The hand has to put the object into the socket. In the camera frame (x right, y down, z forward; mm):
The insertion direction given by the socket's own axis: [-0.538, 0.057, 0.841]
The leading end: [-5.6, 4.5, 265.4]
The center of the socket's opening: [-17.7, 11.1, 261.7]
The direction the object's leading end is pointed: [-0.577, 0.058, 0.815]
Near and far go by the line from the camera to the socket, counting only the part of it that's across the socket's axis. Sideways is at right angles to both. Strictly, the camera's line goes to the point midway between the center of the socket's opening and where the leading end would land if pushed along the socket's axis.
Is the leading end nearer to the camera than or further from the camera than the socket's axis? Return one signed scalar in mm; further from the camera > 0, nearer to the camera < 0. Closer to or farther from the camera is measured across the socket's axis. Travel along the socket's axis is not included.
12.5

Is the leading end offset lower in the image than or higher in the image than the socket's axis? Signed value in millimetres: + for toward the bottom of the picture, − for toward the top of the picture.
-5.9

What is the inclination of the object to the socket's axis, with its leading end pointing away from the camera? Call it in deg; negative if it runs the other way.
-3
